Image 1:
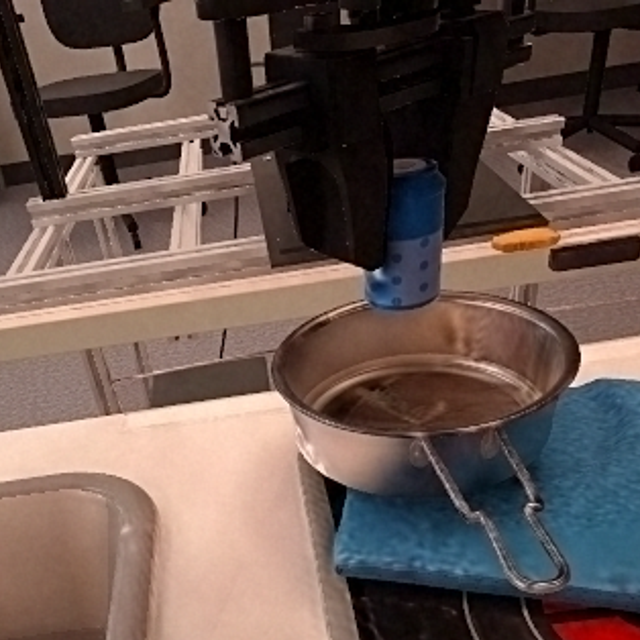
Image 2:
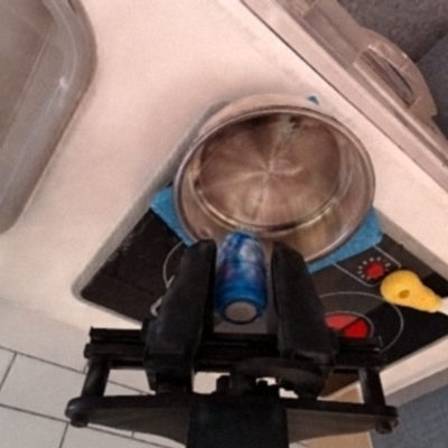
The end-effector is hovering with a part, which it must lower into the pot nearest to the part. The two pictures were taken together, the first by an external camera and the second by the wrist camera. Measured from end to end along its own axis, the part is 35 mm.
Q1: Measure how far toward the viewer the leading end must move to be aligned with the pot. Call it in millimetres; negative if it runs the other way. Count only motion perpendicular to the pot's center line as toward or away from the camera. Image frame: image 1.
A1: -16.2
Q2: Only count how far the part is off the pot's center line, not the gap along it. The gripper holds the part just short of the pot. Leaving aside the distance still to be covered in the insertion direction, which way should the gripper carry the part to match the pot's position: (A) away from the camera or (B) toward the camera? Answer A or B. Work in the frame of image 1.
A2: A
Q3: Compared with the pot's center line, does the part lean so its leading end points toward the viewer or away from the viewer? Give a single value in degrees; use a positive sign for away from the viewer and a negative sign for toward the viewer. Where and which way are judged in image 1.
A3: 1
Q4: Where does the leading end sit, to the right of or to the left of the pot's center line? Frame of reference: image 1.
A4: left
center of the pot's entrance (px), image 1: (417, 351)
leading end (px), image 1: (401, 295)
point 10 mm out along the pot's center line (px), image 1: (418, 322)
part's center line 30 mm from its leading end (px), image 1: (402, 185)
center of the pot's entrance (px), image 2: (273, 202)
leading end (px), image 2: (241, 249)
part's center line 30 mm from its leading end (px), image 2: (240, 302)
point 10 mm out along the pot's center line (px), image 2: (274, 215)
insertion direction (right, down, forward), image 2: [-0.02, -0.68, 0.73]
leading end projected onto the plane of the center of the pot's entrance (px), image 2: (241, 212)
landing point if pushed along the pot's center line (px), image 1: (401, 376)
